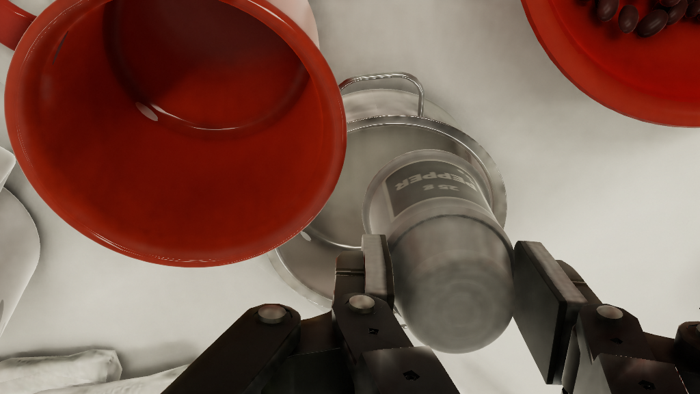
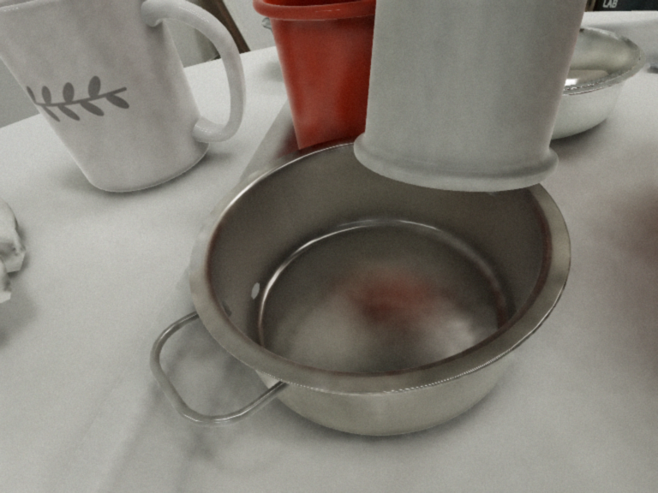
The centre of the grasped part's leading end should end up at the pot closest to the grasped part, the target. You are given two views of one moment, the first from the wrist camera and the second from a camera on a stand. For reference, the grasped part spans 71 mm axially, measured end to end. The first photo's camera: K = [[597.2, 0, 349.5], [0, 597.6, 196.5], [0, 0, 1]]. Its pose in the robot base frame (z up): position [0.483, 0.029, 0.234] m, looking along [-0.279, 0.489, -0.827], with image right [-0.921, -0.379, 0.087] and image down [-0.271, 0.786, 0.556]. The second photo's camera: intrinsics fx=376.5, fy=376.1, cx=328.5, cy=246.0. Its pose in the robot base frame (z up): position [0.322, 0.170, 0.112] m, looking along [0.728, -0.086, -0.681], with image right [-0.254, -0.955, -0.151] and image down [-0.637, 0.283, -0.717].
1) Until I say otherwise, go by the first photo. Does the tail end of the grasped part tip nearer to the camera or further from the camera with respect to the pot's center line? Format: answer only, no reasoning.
nearer
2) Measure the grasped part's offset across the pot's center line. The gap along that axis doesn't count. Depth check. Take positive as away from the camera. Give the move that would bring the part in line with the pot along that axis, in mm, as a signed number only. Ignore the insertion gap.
+14.6
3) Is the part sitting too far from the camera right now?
No
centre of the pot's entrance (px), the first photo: [385, 226]
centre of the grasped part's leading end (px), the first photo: [425, 210]
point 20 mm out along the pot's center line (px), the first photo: [393, 258]
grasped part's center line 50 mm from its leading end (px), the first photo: [447, 273]
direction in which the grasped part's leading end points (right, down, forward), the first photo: [-0.01, -0.34, 0.94]
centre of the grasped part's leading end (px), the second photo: [448, 156]
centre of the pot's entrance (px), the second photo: [365, 219]
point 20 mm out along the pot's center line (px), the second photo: [358, 156]
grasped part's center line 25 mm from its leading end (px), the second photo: [468, 39]
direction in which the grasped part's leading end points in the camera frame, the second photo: [0.00, 0.85, 0.52]
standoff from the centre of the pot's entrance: 15.7 mm
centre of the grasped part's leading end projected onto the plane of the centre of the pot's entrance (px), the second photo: [444, 206]
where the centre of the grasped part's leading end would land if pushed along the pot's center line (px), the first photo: [417, 186]
